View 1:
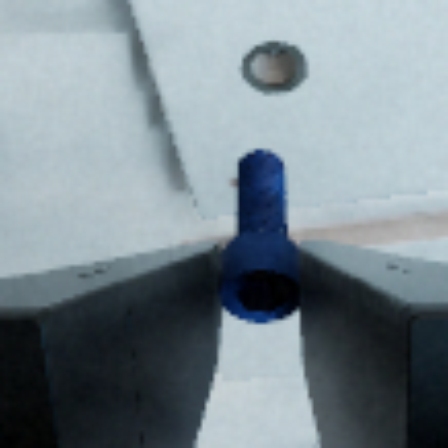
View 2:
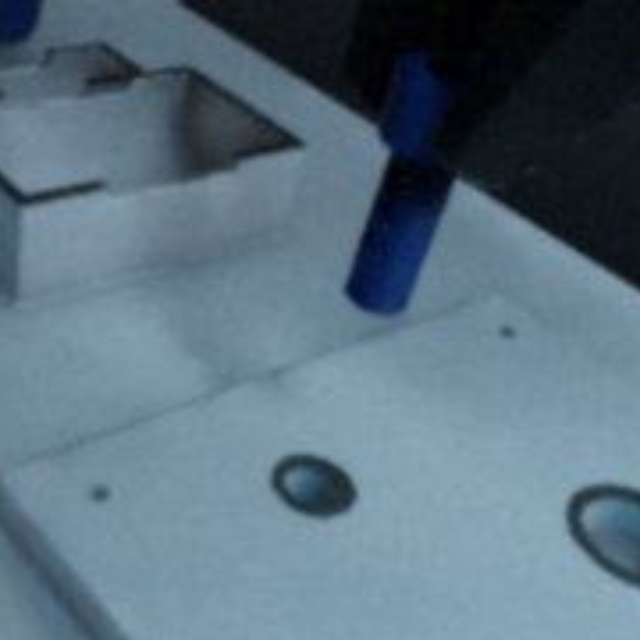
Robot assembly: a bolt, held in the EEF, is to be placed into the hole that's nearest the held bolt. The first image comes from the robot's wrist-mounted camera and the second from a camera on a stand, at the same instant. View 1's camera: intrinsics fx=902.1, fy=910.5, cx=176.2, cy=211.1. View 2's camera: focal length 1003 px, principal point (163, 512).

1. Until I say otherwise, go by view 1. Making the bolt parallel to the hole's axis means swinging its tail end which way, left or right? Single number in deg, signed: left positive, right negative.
0
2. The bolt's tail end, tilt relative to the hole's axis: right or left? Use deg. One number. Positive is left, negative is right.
0
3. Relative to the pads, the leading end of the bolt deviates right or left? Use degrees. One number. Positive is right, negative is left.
-1
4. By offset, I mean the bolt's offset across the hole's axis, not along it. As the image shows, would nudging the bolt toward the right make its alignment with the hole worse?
No
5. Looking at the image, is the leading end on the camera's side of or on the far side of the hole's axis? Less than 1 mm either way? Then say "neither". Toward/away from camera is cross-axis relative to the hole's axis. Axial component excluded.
Camera's side
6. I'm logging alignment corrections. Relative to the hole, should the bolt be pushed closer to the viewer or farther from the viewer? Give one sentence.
It should be pushed farther from the viewer.
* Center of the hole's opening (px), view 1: (274, 68)
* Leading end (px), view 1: (261, 167)
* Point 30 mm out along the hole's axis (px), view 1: (275, 175)
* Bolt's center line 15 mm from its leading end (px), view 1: (261, 231)
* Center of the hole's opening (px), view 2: (313, 485)
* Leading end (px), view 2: (375, 298)
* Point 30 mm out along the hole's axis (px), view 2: (374, 311)
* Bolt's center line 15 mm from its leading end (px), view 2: (414, 189)
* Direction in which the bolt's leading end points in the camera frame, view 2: [-0.16, 0.70, 0.70]
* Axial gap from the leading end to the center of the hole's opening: 30.0 mm
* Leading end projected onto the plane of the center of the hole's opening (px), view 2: (315, 471)
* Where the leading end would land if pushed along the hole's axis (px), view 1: (261, 60)
